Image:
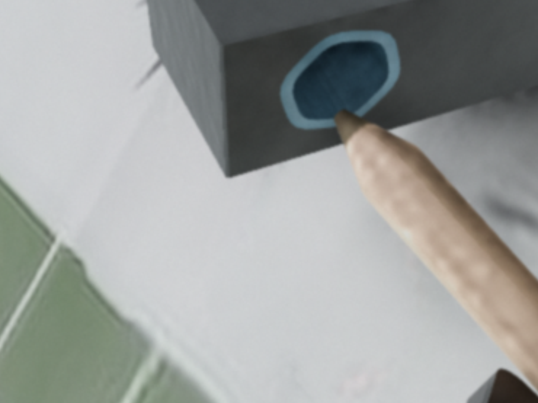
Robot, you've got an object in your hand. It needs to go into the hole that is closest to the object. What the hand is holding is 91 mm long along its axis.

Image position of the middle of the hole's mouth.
(342, 81)
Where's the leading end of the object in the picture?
(340, 115)
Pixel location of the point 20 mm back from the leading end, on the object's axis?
(420, 204)
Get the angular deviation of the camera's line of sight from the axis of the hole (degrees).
53
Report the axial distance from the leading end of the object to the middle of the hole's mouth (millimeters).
3.2
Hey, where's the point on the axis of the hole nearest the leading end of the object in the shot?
(351, 95)
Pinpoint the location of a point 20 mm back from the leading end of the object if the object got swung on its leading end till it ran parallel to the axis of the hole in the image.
(397, 208)
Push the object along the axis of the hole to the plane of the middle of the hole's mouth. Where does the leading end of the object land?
(331, 100)
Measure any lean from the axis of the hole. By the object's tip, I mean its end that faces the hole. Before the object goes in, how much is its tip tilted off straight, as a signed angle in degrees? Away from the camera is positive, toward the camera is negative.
-12°
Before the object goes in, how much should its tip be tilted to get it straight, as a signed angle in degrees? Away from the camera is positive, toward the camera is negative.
+12°
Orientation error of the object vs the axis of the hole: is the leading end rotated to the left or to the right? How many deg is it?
10° left
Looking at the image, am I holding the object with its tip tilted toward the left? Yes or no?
Yes
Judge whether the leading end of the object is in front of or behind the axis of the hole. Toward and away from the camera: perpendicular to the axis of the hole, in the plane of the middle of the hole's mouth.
behind
